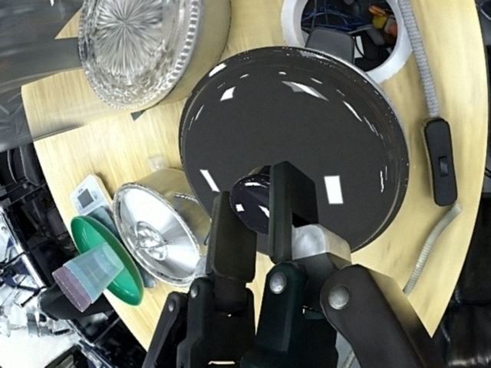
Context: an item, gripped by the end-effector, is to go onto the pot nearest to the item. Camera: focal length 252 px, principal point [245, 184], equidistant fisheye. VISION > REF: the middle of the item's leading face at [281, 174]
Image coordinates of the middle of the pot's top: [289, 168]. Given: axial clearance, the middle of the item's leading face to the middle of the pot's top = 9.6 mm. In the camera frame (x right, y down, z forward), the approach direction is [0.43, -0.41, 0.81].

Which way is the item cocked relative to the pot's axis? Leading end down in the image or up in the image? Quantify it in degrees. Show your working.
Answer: Leading end at [281, 174]
20 mm back along its center line: [268, 197]
If it were straight, that would be at [267, 191]
The difference has a component of 5.8 px down in the image
At about 2.03 px/mm, that's 5.8 / 2.03 = 2.9 mm
Its back end leans asin(2.9 / 20) = 8° that way, so its leading end points up in the image
Answer: up, 8°
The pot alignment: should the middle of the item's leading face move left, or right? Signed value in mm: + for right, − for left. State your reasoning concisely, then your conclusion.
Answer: Leading end at [281, 174], pot at [289, 168]
Gap along the axis ≈ 9.6 mm
Pushed straight on, it lands at [287, 167]
Its miss has a component of 1.8 px left
Scale that way ≈ 1.84 px/mm
Offset = 1.8 / 1.84 = 1.0 mm
Answer: +1.0
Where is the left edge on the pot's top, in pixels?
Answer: [192, 151]
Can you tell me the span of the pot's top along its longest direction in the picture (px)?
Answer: 226 px
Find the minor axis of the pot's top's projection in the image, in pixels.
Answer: 204 px
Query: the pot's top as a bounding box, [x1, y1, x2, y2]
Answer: [193, 46, 410, 260]
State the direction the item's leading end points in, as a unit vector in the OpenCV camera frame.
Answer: [0.40, -0.53, 0.74]
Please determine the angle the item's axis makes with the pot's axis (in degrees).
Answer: 8°
